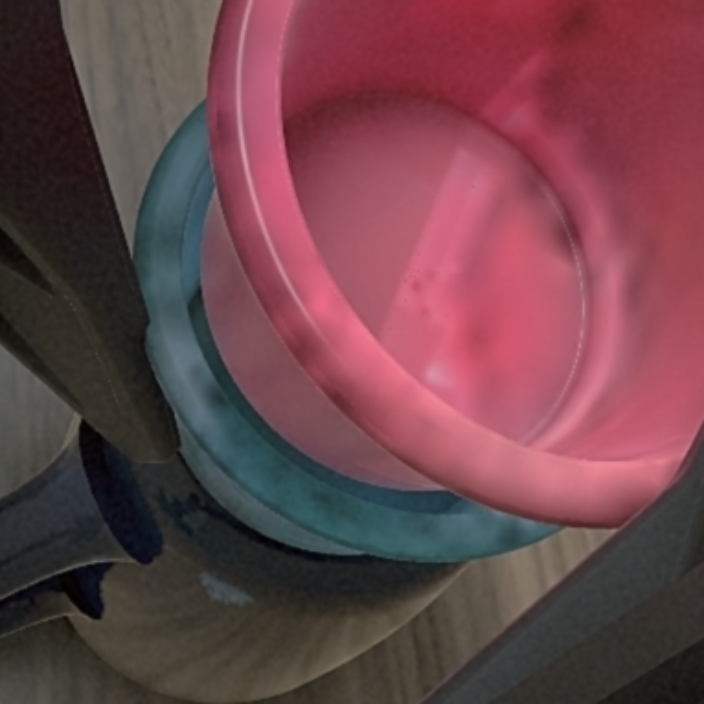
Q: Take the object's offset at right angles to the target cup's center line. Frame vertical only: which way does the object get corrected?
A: Toward the top
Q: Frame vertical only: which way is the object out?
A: Toward the bottom
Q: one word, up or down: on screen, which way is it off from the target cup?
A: down
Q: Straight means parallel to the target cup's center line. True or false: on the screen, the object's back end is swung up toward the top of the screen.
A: False
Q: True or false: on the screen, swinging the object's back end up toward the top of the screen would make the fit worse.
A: False
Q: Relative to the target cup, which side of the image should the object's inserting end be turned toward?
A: Right
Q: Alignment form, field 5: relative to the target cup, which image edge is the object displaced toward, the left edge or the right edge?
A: Left edge
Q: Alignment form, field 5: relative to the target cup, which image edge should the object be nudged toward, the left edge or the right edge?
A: Right edge
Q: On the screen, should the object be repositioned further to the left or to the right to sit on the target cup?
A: It should be repositioned further to the right.
